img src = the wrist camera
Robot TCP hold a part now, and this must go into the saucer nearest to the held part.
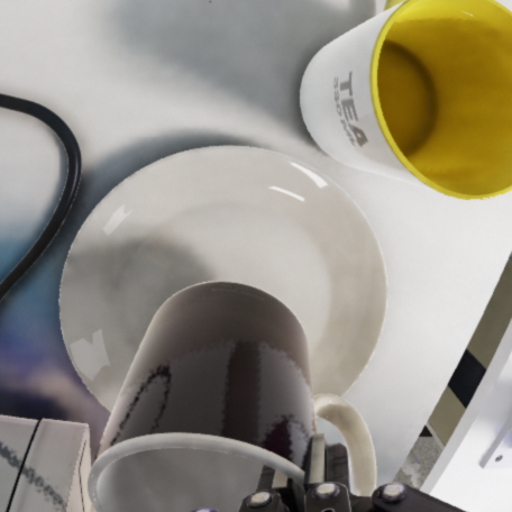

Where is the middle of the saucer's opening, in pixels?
(227,322)

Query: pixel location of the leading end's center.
(227,349)

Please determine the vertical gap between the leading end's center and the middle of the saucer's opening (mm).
11.9 mm

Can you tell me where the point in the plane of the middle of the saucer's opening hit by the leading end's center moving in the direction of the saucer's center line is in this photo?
(225,339)

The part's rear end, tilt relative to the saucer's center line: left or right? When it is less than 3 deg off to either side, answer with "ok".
Left

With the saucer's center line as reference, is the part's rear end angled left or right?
Left

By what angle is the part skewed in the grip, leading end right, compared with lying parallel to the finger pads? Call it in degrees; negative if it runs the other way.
-1

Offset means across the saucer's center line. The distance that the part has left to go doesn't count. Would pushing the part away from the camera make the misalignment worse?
Yes

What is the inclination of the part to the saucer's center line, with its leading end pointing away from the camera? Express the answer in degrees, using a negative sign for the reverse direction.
-6

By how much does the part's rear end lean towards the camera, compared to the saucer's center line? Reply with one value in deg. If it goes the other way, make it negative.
-6
